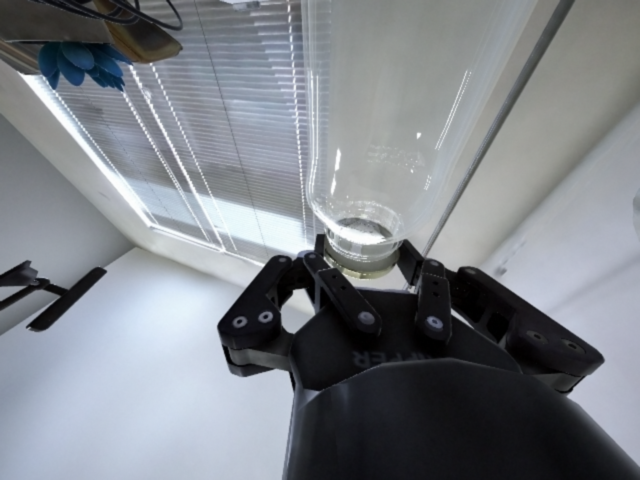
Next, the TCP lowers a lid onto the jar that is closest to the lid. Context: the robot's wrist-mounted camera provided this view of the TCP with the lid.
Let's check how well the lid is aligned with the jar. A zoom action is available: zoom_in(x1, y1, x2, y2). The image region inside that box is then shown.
zoom_in(270, 170, 420, 320)
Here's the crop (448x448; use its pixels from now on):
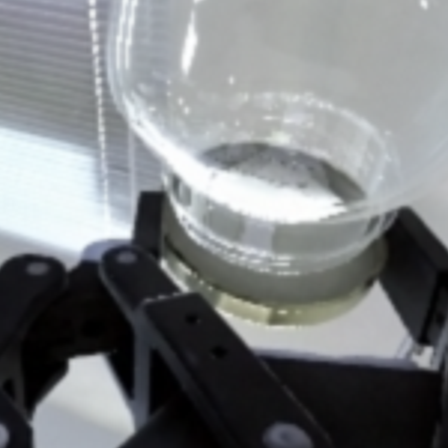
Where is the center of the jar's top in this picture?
(272, 196)
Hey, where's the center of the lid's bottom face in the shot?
(271, 212)
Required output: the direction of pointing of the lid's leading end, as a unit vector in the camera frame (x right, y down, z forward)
[0.07, -0.70, -0.71]
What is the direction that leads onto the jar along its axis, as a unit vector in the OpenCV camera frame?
[-0.01, -0.72, -0.70]
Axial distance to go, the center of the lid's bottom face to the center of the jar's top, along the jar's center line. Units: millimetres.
6 mm
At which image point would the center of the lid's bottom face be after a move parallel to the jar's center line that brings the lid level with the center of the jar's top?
(275, 197)
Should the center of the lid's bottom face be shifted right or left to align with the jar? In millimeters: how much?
1 mm left
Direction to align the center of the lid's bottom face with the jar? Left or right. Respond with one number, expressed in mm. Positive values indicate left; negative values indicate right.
1
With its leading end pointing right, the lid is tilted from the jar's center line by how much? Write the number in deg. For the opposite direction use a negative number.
4
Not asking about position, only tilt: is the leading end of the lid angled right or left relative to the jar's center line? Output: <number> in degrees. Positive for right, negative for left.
4
